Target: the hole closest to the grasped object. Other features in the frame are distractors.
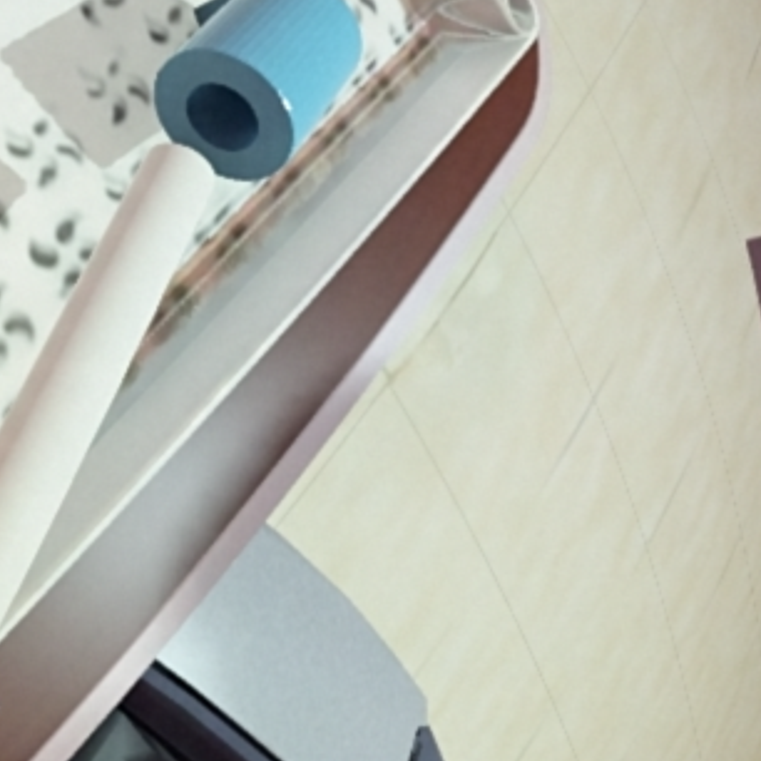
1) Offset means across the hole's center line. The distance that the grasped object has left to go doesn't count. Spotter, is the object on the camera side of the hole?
No

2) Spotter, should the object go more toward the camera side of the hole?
Yes

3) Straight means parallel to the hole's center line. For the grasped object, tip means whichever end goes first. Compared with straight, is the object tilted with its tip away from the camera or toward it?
It's tilted with its tip toward the camera.

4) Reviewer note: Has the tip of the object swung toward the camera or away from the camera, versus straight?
The tip has swung 3° toward the camera.

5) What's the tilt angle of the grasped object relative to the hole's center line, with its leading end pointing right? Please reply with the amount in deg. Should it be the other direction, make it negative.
-10

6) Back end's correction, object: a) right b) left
b
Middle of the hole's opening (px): (221, 117)
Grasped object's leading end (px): (179, 170)
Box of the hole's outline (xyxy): [185, 83, 258, 151]
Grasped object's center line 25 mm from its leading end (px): (136, 256)
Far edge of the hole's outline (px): (203, 139)
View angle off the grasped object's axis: 49°
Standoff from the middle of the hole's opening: 18 mm
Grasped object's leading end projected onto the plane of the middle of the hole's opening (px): (216, 128)
